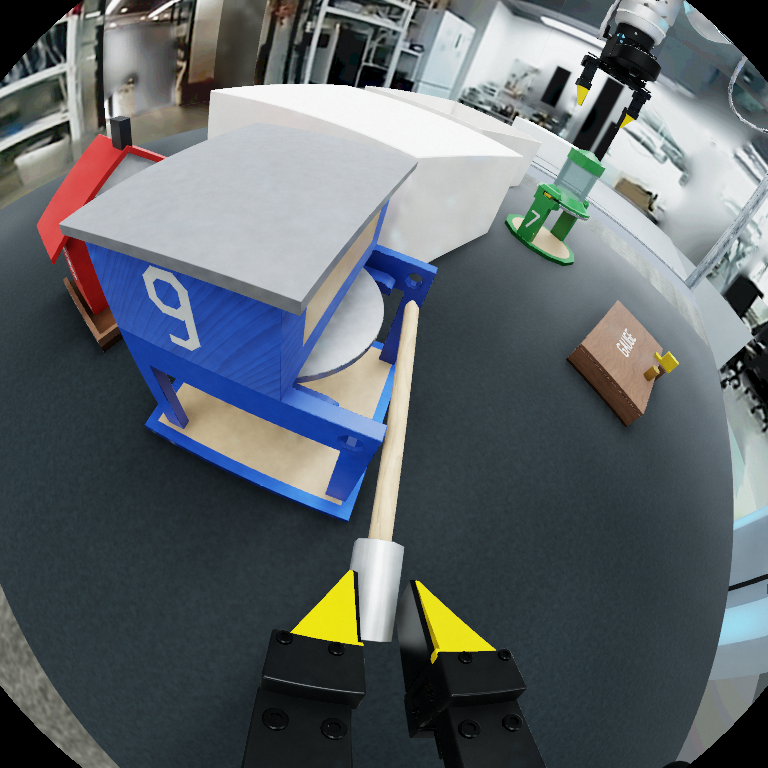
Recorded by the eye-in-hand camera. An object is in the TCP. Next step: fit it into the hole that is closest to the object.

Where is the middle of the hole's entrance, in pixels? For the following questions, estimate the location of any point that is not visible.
[414, 280]
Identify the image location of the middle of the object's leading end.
[412, 302]
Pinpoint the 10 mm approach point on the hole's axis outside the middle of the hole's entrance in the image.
[411, 289]
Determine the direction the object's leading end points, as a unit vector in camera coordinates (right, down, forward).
[0.14, -0.77, 0.62]
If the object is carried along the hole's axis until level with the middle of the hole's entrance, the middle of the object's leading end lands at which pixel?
[418, 285]
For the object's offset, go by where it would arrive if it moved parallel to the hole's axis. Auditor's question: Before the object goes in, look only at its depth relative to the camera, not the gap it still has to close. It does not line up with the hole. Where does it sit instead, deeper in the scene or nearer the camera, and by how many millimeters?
Deeper in the scene, 2.2 mm
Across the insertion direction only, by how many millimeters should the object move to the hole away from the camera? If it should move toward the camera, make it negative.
-2.2 mm
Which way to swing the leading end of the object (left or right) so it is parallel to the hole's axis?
right
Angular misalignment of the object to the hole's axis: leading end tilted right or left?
left
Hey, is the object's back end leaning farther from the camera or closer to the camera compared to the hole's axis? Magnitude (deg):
3° closer
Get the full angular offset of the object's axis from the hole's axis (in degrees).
8
